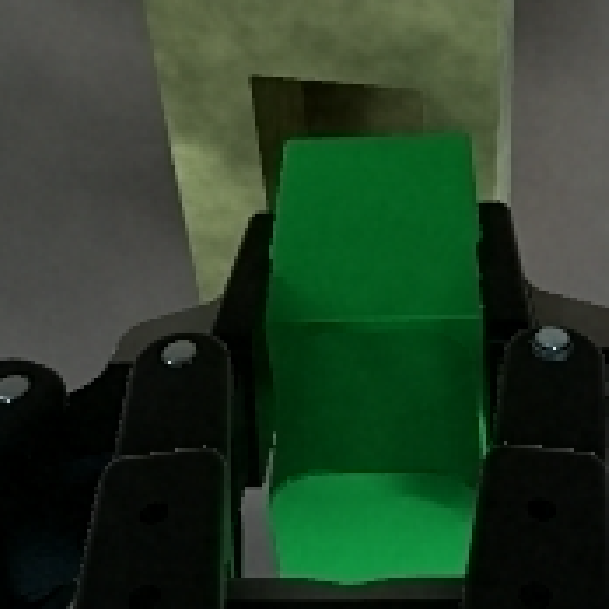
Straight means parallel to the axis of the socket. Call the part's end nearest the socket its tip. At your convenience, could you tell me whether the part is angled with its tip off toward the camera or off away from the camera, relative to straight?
Away
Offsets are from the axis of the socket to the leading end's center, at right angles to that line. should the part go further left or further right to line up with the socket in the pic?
further left
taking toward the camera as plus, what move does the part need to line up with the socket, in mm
-2.0 mm
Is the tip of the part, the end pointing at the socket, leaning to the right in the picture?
No
